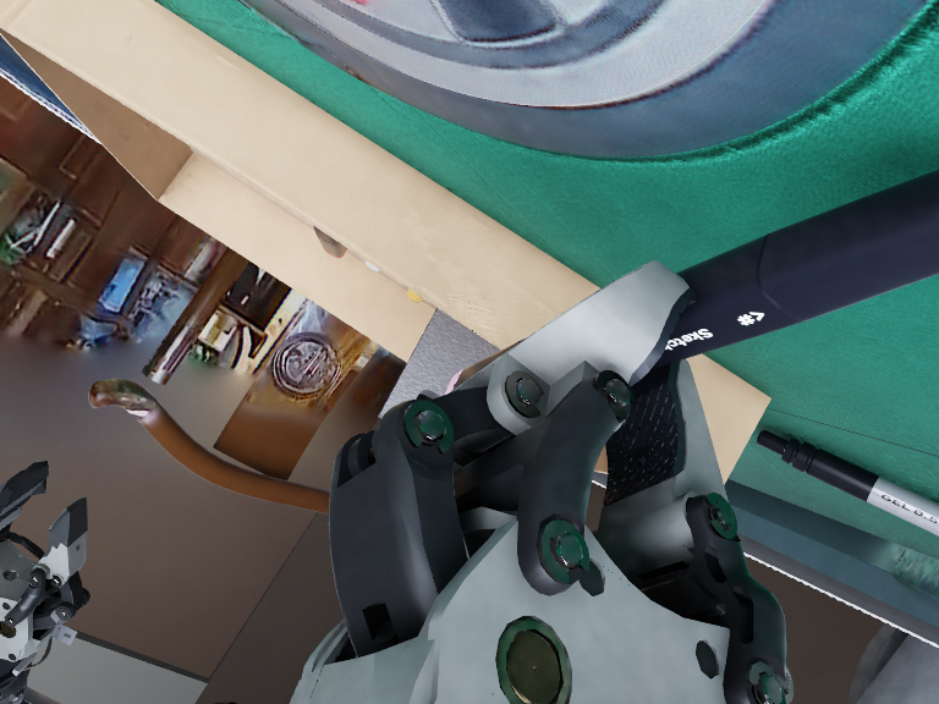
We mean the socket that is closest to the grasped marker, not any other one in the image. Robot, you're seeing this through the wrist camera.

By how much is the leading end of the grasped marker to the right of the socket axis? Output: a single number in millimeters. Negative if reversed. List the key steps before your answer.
Leading end at [463, 396], socket at [429, 409]
Gap along the axis ≈ 125.3 mm
Pushed straight in, it lands at [431, 409]
Its miss has a component of 1.8 px to the right
Scale that way ≈ 2.13 px/mm
Offset = 1.8 / 2.13 = 0.8 mm
=> 0.8
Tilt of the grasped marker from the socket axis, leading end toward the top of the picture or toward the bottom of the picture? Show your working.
Leading end at [463, 396]
50 mm back along its center line: [563, 359]
If it were straight, that would be at [487, 386]
The difference has a component of 29.5 px toward the top of the picture
At about 3.96 px/mm, that's 29.5 / 3.96 = 7.4 mm
Its tail end leans asin(7.4 / 50) = 9° that way, so its leading end points toward the bottom of the picture
=> down
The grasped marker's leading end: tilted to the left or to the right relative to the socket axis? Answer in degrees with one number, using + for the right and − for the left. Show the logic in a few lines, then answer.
Leading end at [463, 396]
50 mm back along its center line: [563, 359]
If it were straight, that would be at [487, 386]
The difference has a component of 80.5 px to the right
At about 3.9 px/mm, that's 80.5 / 3.9 = 20.6 mm
Its tail end leans asin(20.6 / 50) = 24° that way, so its leading end points to the left
=> -24
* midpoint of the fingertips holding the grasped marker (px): [621, 323]
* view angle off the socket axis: 5°
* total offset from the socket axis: 0.8 mm
